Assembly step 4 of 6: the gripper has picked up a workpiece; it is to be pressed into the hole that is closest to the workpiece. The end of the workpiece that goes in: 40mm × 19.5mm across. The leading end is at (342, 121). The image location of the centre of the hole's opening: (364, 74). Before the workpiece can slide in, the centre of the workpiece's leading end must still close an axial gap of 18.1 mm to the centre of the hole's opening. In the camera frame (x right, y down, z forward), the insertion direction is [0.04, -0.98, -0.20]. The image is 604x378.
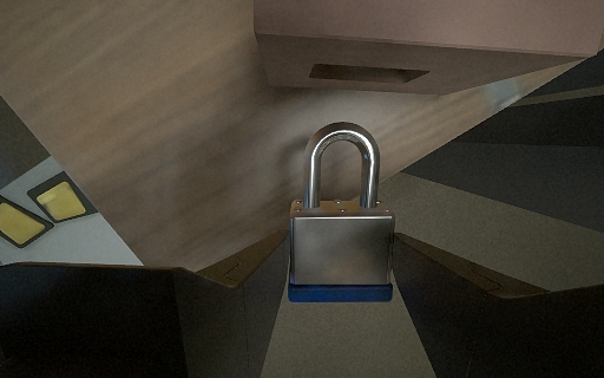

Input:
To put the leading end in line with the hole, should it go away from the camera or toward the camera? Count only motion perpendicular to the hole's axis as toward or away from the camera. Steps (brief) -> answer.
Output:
Leading end at (342, 121), hole at (364, 74)
Gap along the axis ≈ 18.1 mm
Pushed straight in, it lands at (346, 70)
Its miss has a component of 4.9 px toward the camera
Scale that way ≈ 0.7 px/mm
Offset = 4.9 / 0.7 = 7.0 mm
Final answer: Away
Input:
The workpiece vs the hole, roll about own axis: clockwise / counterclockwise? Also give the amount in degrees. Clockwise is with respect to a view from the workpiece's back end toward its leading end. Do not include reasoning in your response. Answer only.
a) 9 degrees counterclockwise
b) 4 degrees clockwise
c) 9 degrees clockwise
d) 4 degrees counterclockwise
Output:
d
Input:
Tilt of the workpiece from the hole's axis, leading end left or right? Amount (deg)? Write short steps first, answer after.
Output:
Leading end at (342, 121)
50 mm back along its center line: (338, 244)
If it were straight, that would be at (334, 245)
The difference has a component of 4.1 px right
At about 2.41 px/mm, that's 4.1 / 2.41 = 1.7 mm
Its back end leans asin(1.7 / 50) = 2° that way, so its leading end points left
Final answer: Left, 2 degrees
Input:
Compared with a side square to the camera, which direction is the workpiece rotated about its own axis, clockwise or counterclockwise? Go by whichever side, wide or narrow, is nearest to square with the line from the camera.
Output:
Clockwise
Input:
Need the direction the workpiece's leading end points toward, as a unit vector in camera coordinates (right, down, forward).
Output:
[0.00, -0.98, -0.21]
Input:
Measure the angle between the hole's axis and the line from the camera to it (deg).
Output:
77 degrees
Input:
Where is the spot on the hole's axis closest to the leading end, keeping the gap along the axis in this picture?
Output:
(360, 123)
